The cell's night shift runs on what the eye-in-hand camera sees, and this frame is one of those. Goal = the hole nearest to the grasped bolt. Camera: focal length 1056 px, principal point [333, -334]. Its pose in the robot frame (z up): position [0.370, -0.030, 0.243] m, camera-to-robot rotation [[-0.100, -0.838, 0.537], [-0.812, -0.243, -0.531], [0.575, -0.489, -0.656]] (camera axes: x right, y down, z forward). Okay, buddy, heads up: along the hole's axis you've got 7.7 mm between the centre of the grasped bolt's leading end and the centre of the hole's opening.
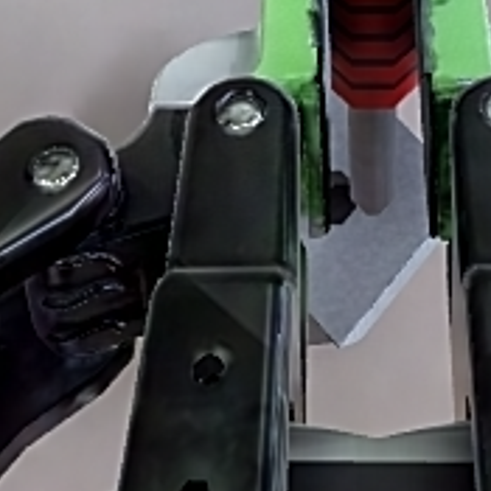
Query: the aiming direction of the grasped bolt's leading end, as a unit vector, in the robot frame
[-0.38, -0.52, -0.76]
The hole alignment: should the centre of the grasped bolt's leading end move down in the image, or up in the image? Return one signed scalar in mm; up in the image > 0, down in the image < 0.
1.6
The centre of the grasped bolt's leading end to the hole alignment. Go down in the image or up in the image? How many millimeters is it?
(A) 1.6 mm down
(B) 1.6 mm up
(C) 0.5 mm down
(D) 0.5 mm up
B
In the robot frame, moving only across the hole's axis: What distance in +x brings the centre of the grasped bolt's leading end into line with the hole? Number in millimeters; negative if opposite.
2.4
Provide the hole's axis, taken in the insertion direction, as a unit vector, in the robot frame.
[0.02, -0.66, -0.75]
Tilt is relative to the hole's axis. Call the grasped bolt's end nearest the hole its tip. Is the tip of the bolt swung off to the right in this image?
No.
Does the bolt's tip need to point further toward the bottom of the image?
No
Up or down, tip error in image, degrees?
Down 23.9°
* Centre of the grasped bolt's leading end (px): [372, 203]
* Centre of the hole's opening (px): [331, 197]
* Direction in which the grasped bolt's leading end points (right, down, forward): [0.02, 0.82, 0.57]
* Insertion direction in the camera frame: [0.10, 0.51, 0.85]
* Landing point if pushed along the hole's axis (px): [375, 206]
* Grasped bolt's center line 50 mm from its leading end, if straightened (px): [349, 174]
